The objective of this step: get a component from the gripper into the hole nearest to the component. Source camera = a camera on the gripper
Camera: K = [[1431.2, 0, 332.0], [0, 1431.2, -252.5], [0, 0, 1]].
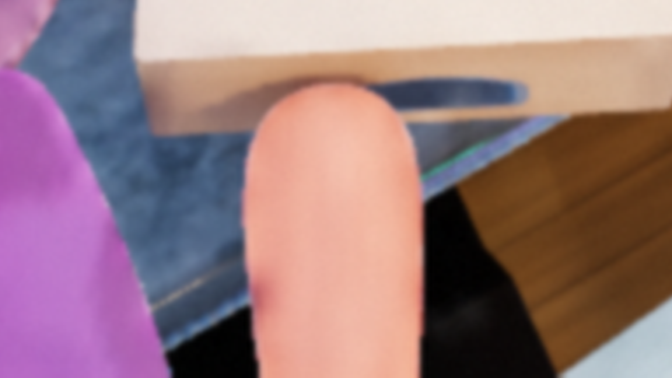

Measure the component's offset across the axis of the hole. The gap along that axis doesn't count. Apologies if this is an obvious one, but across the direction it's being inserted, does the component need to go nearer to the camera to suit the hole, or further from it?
further
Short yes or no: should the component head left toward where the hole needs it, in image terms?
No
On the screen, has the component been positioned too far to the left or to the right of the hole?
It has been positioned too far to the left.
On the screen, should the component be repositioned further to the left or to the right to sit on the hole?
It should be repositioned further to the right.
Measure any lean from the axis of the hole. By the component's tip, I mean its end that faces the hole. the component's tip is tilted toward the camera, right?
no
